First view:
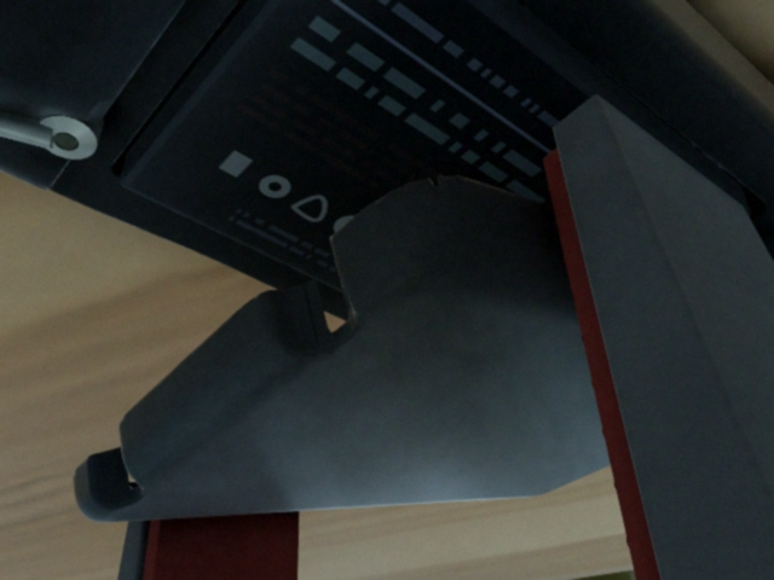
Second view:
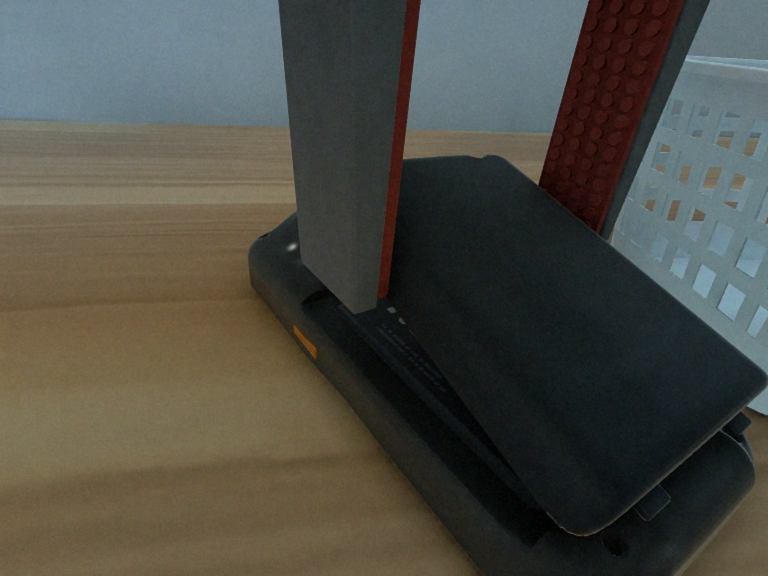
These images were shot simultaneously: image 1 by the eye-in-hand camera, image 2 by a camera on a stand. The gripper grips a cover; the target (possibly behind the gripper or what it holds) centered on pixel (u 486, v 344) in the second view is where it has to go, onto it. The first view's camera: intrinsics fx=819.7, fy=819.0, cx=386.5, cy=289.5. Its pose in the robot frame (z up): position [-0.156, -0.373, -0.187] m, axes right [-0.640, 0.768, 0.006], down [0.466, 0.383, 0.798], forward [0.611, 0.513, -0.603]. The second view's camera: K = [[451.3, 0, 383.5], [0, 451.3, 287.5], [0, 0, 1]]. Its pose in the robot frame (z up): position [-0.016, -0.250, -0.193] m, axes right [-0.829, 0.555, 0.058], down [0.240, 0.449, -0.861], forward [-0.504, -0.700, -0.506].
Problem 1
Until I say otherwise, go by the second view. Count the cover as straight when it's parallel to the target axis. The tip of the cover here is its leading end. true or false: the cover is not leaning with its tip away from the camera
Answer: false

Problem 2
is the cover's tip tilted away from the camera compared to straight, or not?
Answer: yes

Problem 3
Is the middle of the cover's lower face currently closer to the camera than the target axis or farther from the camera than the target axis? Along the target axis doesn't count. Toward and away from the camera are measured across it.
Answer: closer

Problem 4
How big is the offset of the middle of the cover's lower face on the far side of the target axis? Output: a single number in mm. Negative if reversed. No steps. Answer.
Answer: -9.4

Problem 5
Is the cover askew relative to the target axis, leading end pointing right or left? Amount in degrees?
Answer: 15.1 degrees left

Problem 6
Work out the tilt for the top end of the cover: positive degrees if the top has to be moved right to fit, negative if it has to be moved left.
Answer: -15.1°

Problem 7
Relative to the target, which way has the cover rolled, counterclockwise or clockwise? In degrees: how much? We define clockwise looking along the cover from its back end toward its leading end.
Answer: 0.1 degrees counterclockwise

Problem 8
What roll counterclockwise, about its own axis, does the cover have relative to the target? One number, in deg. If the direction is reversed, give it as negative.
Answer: 0.1
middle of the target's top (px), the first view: [443, 202]
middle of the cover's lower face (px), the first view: [486, 387]
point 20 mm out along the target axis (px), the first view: [450, 319]
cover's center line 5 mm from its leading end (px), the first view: [498, 423]
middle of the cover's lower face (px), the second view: [524, 287]
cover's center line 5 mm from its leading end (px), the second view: [535, 271]
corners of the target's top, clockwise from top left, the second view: [334, 304], [466, 266], [674, 392], [527, 496]
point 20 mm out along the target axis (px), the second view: [500, 279]
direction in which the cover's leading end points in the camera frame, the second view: [-0.25, 0.70, 0.67]
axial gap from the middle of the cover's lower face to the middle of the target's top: 24.2 mm
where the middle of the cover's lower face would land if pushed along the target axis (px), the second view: [503, 371]
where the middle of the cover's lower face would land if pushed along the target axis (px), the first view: [474, 246]

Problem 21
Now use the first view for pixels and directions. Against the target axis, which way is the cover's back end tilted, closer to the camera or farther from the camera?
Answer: farther
